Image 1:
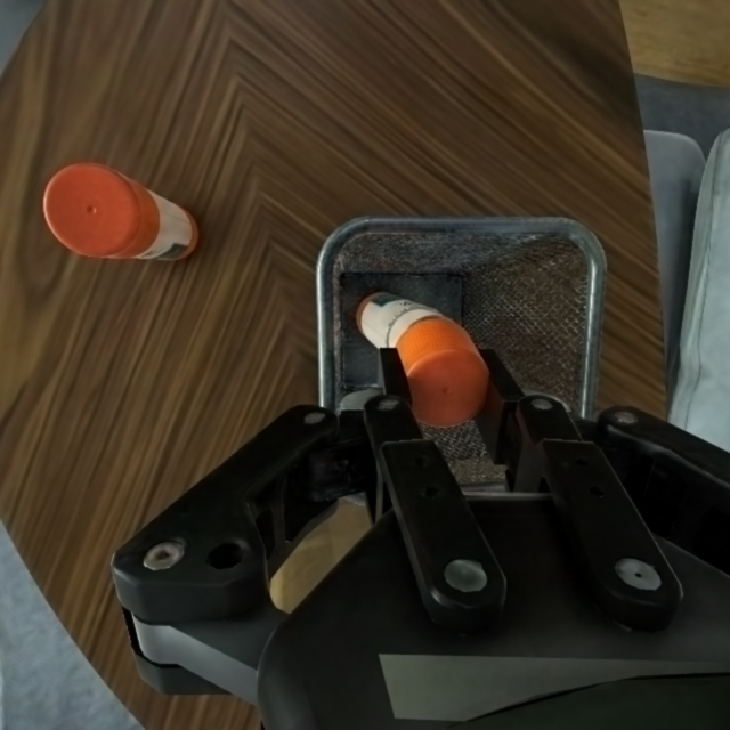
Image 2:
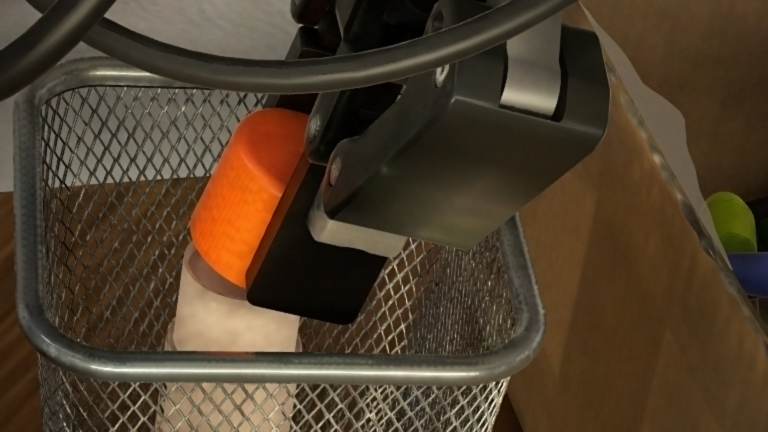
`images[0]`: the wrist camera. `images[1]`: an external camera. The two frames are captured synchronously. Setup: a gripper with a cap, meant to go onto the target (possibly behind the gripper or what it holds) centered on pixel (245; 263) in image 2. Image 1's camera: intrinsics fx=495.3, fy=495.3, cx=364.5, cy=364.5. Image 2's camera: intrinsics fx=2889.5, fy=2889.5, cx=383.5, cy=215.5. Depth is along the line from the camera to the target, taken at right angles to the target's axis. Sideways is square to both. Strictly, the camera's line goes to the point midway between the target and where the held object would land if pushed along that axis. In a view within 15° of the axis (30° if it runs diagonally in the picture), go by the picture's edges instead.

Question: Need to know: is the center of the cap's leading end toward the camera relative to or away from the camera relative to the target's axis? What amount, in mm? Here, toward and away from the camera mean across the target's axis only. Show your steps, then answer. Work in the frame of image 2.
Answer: Image 2: leading end at (257, 245), target at (245, 263)
Image 1: leading end at (433, 356), target at (433, 348)
Let g be the gap along the axis, d the offset away from image 2's camera, and s the offset to the right in image 2
s ≈ 1.9 mm
In image 2 it looks 3.6 mm out along the axis: 0.81 g + 0.59 d = 3.6
In image 1 it looks 1.3 mm out along the axis: 0.33 g + 0.88 d + 0.34 s = 1.3
Solving: g = 5.4 mm, d = -1.3 mm
Final answer: Toward, 1.3 mm
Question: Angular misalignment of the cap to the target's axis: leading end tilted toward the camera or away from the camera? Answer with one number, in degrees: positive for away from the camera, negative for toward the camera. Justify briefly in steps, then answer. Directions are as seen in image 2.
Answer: Leading end at (257, 245)
10 mm back along its center line: (276, 208)
If it were straight, that would be at (263, 203)
The difference has a component of 2.0 px toward the camera
At about 3.0 px/mm, that's 2.0 / 3.0 = 0.7 mm
Its tail end leans asin(0.7 / 10) = 4° that way, so its leading end points away from the camera
Final answer: 4
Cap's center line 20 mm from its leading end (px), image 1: (444, 383)
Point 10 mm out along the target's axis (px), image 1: (441, 353)
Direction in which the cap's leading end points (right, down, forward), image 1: [-0.05, -0.44, 0.90]
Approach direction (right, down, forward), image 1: [-0.16, -0.20, 0.97]
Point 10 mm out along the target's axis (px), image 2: (250, 221)
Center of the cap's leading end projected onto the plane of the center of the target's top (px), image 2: (254, 268)
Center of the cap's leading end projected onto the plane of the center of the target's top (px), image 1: (428, 353)
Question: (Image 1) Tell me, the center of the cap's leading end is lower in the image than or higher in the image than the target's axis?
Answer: Lower
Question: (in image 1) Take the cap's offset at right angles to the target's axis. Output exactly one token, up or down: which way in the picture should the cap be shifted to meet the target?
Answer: up
